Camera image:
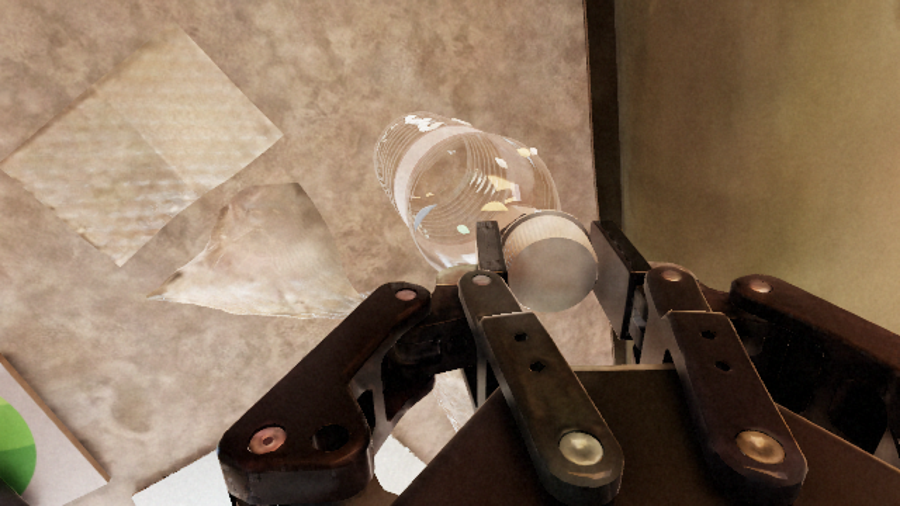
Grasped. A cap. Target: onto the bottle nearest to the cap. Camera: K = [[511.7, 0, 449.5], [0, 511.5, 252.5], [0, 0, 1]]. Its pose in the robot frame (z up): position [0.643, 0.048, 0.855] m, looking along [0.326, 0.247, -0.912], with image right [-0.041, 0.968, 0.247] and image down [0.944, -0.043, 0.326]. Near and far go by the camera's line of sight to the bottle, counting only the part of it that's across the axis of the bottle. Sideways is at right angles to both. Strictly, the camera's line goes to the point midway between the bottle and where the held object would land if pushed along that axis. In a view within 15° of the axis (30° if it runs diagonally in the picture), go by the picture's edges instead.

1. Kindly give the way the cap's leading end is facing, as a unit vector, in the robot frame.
[-0.16, 0.24, -0.96]
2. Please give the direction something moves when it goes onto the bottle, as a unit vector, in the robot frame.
[0.00, 0.00, -1.00]
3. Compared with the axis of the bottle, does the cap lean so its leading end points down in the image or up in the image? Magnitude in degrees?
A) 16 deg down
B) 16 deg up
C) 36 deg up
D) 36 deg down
B
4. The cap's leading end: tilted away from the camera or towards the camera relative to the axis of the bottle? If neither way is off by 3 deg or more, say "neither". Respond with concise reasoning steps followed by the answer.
Leading end at (544, 252)
10 mm back along its center line: (549, 267)
If it were straight, that would be at (557, 262)
The difference has a component of 2.4 px towards the camera
At about 2.73 px/mm, that's 2.4 / 2.73 = 0.9 mm
Its rear end leans asin(0.9 / 10) = 5° that way, so its leading end points away from the camera
Final answer: Away
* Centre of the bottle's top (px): (528, 247)
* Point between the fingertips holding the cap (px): (542, 248)
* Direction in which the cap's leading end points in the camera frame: [0.00, -0.48, 0.88]
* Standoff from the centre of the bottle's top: 7.0 mm
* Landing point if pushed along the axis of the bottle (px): (535, 245)
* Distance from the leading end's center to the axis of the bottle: 2.7 mm
